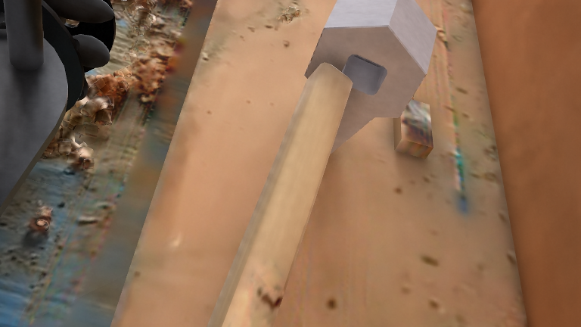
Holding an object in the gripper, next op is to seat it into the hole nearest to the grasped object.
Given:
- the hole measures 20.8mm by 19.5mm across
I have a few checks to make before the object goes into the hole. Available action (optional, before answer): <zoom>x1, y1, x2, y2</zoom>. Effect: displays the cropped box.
<zoom>220, 0, 420, 200</zoom>
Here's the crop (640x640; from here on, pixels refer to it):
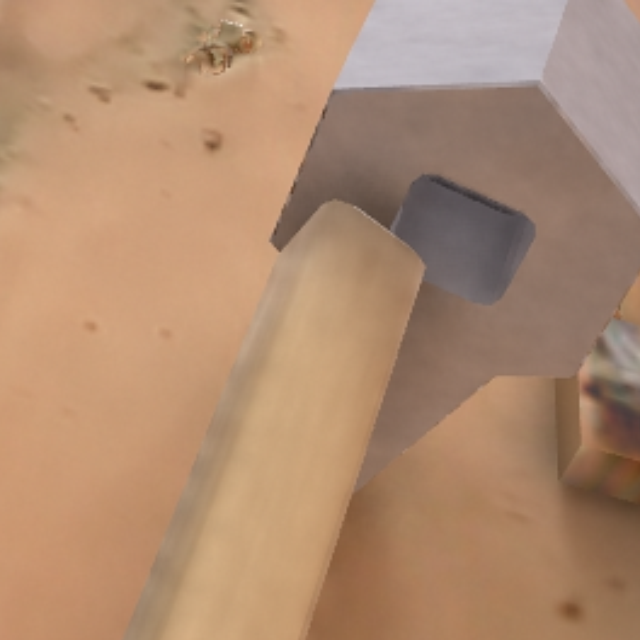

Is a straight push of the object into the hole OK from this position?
Not yet. Swing the object's tail end 4.4° away from the camera, pivoting on its leading end. Turn it 15.8° counterclockwise, as seen from its tail end. Shift the object 14.3 mm right and 5.8 mm towards the camera. Then push it straight in.
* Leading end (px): (353, 256)
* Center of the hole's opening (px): (457, 241)
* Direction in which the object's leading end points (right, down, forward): [0.24, -0.64, 0.73]
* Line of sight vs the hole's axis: 36.9°
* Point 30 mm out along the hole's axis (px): (414, 359)
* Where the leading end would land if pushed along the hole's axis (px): (361, 236)
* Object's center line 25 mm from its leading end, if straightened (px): (311, 354)
